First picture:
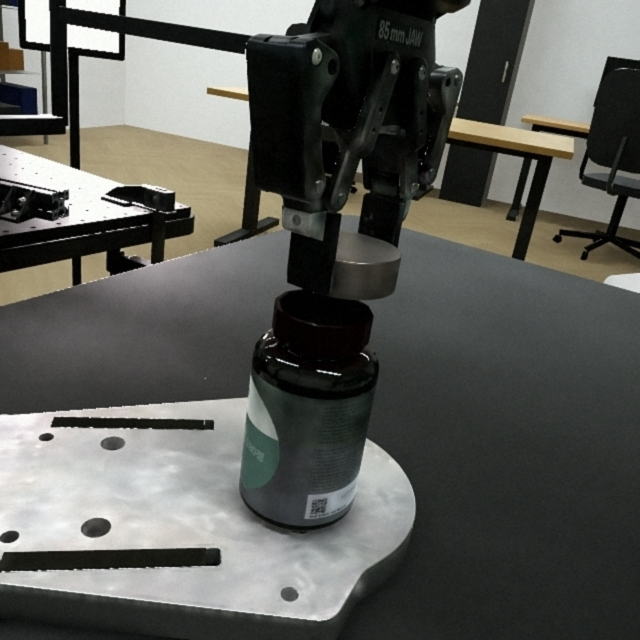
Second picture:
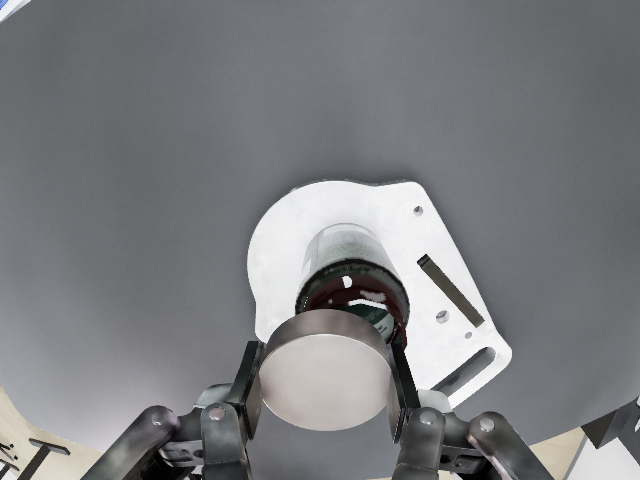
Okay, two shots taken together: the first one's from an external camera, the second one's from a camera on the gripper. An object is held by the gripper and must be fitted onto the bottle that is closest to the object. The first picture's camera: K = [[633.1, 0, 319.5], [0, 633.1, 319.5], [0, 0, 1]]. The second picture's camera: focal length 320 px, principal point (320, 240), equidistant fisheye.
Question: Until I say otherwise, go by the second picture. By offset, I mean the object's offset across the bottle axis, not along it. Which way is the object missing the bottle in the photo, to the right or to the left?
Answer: It's missing it to the left.

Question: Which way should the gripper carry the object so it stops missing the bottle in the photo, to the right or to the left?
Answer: It should carry it to the right.
